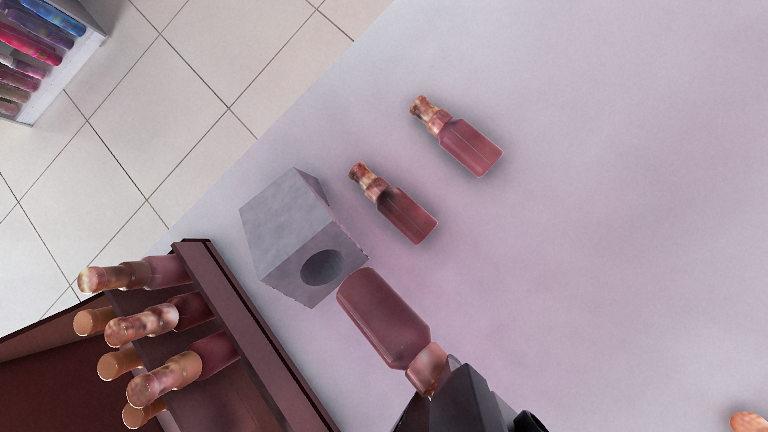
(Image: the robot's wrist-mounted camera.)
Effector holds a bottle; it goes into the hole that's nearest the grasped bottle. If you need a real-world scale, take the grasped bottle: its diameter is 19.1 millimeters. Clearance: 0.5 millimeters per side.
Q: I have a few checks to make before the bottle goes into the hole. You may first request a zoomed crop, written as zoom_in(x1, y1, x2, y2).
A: zoom_in(260, 170, 500, 410)
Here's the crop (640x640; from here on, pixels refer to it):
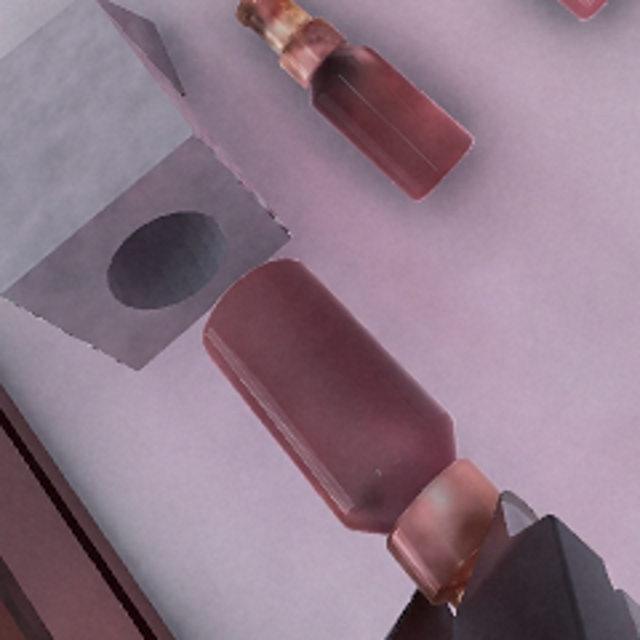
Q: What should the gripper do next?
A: Swing the bottle's tail end 8° left and 12° towards the camera, pivoting on its leading end. Shift the bottle 7 mm left and 1 mm away from the camera. Then push it straight in.
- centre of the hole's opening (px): (169, 262)
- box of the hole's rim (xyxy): [107, 211, 226, 309]
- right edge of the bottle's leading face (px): (297, 260)
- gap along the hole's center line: 16 mm
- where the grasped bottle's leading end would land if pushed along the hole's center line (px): (207, 235)
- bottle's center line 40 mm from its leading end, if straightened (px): (410, 547)
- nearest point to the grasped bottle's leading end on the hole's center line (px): (208, 331)
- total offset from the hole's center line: 7 mm
